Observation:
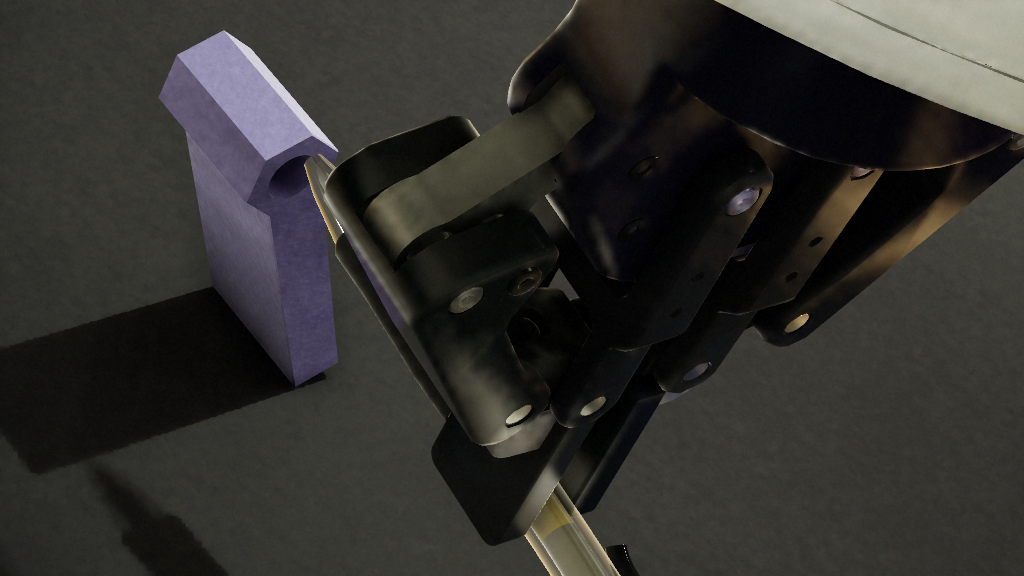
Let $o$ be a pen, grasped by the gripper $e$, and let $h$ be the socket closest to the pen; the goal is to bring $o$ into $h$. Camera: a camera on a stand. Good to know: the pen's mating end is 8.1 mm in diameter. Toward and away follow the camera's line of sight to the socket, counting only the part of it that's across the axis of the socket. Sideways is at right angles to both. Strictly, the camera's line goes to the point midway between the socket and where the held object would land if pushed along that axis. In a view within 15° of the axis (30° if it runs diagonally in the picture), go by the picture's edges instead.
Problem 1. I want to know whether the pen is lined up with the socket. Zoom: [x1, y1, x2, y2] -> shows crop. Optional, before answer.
[250, 70, 390, 210]
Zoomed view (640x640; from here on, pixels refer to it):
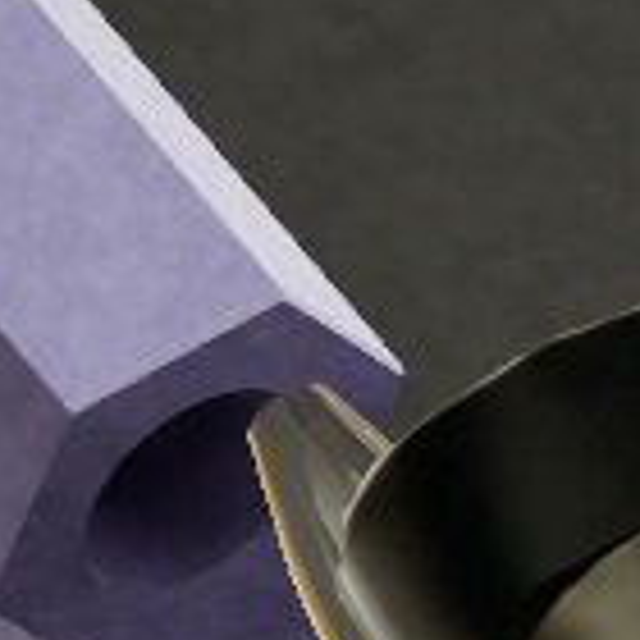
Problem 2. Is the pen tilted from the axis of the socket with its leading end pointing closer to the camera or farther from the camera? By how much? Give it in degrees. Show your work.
If it were straight, the pen would be seen about 56° from end-on
It's seen about 64° from end-on
Its back end leans 64 - 56 = 8° farther from the camera, so its leading end points closer to the camera
Answer: 8° closer
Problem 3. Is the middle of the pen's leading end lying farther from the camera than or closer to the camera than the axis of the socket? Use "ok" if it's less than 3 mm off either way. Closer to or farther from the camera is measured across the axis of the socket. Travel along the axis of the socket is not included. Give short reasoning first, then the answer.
Leading end at (288, 414), socket at (195, 491)
Gap along the axis ≈ 1.1 mm
Pushed straight in, it lands at (273, 396)
Its miss has a component of 22.0 px closer to the camera
Scale that way ≈ 14.4 px/mm
Offset = 22.0 / 14.4 = 1.5 mm
Answer: ok
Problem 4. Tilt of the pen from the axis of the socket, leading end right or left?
right
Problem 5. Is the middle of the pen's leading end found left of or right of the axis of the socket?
right
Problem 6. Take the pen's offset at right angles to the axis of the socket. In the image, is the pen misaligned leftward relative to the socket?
No
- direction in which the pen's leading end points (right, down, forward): [-0.52, -0.77, 0.38]
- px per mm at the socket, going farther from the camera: 14.4
